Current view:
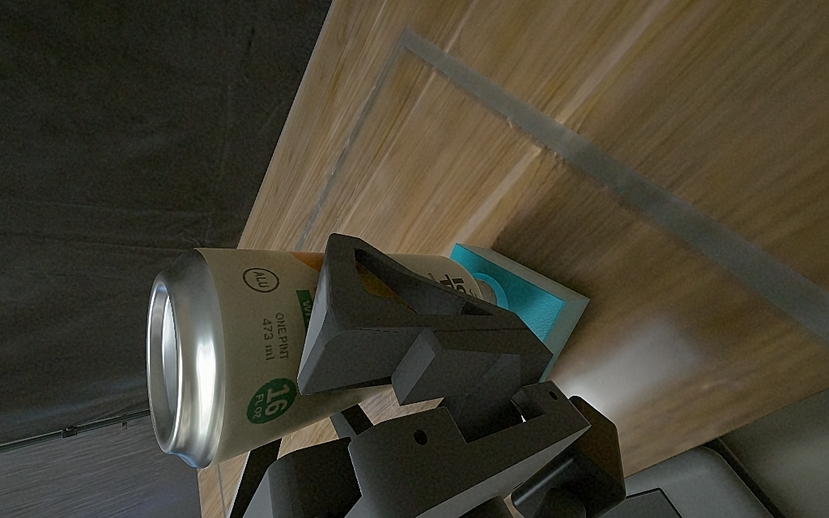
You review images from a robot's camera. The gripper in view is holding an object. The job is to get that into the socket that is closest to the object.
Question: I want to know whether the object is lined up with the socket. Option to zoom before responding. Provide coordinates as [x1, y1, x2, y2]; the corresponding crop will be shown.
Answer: [230, 170, 560, 500]
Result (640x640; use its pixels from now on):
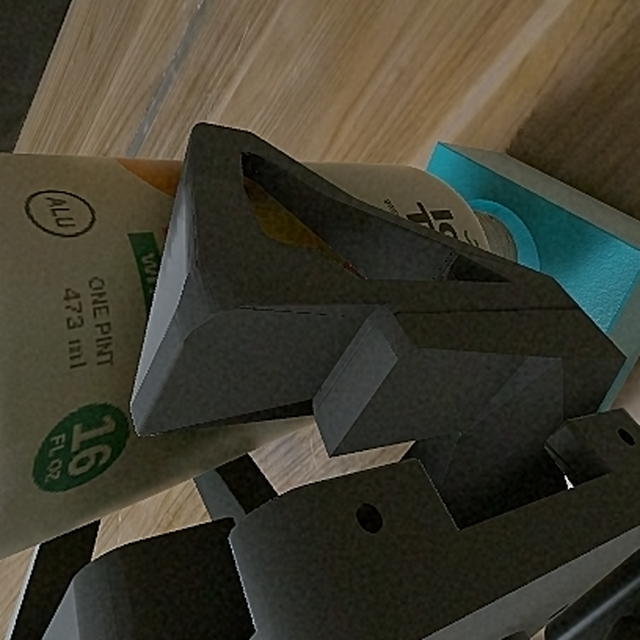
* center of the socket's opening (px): [478, 265]
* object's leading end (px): [478, 254]
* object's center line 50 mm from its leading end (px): [398, 268]
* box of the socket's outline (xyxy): [425, 199, 539, 332]
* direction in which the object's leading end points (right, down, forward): [0.67, 0.01, 0.75]
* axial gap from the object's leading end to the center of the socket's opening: 3 mm
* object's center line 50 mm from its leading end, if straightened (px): [395, 259]
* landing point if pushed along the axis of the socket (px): [483, 253]
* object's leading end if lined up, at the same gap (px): [473, 265]
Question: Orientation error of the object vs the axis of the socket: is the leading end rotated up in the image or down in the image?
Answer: up
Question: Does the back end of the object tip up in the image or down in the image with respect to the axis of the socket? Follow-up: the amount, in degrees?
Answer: down, 3°
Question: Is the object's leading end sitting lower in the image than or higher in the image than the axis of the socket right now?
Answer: higher
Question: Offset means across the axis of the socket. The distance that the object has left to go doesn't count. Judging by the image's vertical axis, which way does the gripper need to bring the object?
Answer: Down
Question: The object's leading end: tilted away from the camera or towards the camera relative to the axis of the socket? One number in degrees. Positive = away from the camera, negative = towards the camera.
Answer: +1
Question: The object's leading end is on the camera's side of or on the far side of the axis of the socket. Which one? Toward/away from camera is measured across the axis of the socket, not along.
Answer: camera's side
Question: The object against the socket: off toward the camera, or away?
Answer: toward the camera
